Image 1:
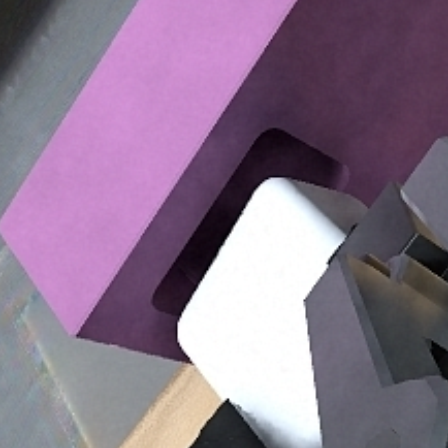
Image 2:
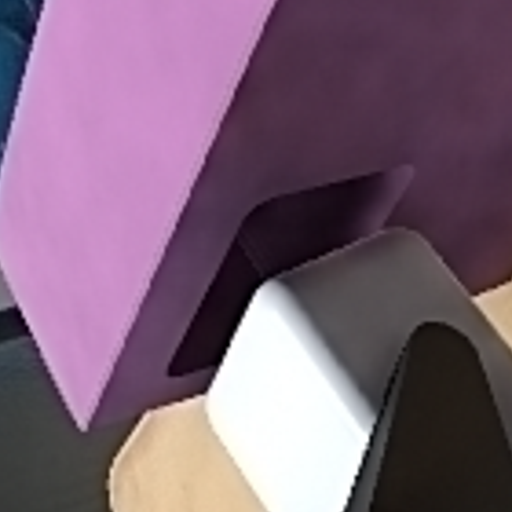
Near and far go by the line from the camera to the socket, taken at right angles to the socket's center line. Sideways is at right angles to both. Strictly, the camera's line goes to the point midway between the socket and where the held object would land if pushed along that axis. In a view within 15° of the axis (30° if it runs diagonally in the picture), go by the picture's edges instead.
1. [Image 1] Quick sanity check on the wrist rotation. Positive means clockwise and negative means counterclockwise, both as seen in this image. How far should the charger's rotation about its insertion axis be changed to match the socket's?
8°
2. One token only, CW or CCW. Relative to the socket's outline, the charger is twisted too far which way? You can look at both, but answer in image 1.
CCW
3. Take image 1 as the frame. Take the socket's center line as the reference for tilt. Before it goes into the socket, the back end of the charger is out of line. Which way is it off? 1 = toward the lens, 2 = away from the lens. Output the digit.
2
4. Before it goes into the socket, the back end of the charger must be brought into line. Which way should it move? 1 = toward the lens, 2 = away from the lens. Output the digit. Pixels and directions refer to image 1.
1
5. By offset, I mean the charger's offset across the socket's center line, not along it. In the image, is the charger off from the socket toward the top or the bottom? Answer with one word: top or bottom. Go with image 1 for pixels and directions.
bottom
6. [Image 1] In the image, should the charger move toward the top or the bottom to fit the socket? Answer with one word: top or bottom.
top
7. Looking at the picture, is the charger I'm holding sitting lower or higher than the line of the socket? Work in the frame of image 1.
lower
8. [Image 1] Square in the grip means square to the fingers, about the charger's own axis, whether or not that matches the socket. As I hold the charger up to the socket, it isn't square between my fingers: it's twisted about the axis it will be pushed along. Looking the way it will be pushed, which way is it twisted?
Counterclockwise
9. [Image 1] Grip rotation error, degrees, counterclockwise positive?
+7°
